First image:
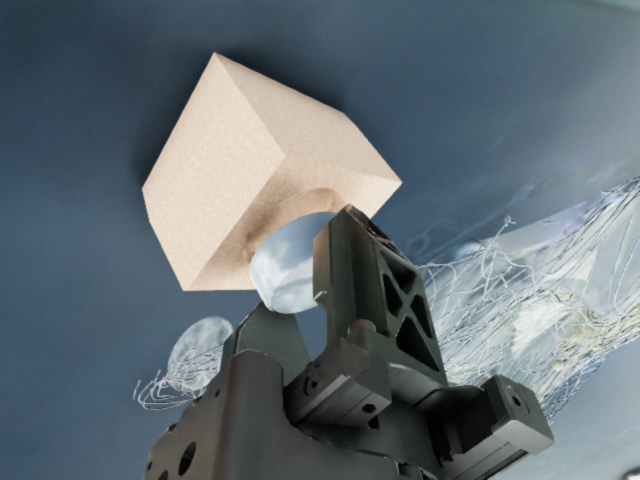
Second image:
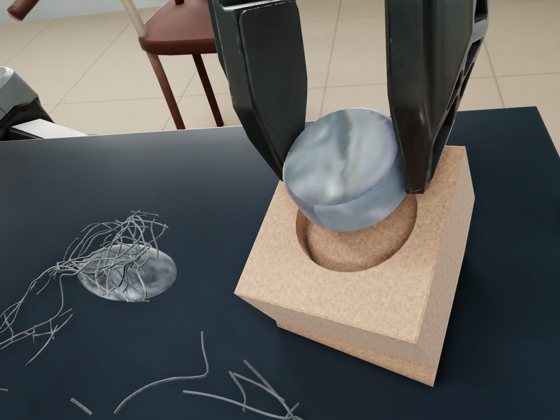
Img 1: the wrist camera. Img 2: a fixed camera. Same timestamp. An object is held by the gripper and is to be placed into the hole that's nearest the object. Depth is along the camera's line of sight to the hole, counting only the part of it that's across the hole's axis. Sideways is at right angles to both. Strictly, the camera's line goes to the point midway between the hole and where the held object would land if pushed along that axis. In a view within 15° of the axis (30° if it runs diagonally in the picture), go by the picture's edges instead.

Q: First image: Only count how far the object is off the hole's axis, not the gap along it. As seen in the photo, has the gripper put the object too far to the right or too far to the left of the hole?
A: It has put it too far to the left.

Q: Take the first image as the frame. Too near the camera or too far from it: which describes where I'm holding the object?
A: Too near the camera.

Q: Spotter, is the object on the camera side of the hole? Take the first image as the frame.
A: Yes
